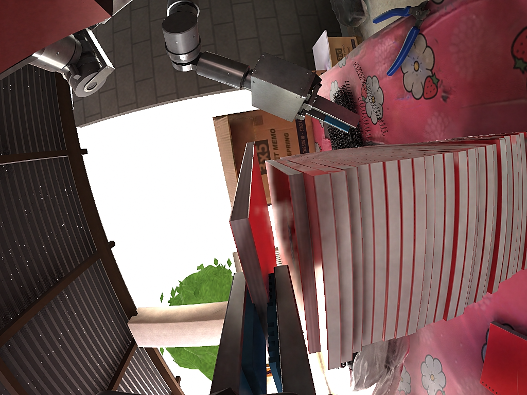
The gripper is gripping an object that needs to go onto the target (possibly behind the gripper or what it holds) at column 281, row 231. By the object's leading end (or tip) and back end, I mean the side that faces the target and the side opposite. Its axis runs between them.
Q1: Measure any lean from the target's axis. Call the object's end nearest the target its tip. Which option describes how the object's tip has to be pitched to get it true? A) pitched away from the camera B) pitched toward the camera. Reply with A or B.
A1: A
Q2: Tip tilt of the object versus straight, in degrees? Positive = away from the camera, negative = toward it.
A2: -4.6°
